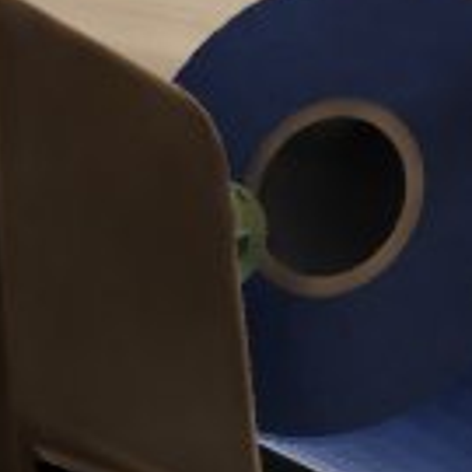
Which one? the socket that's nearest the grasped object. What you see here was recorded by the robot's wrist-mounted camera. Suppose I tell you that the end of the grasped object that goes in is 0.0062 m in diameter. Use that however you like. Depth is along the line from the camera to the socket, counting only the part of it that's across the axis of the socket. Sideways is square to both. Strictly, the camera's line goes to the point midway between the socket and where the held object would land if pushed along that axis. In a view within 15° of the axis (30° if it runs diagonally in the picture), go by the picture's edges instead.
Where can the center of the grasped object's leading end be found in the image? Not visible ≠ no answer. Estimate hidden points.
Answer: (217, 239)
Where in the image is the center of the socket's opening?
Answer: (329, 196)
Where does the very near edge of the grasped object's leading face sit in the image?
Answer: (258, 265)
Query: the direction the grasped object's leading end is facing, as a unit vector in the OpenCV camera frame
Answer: [0.55, 0.33, 0.77]
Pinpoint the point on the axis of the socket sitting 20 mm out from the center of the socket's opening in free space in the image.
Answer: (122, 59)
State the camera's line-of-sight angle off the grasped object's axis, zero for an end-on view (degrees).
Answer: 35
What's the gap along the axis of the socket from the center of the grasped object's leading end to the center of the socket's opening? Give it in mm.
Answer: 3 mm
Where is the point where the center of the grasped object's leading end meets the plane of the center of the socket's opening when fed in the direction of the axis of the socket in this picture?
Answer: (248, 257)
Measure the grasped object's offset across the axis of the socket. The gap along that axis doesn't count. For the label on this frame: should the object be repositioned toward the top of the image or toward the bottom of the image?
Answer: Top
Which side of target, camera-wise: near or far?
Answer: Far.
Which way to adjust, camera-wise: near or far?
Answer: Near.
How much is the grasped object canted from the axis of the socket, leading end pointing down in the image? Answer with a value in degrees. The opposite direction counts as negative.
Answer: -3
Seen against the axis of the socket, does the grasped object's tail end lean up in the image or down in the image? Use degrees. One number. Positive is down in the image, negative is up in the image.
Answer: 3
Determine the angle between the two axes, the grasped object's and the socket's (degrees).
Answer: 3
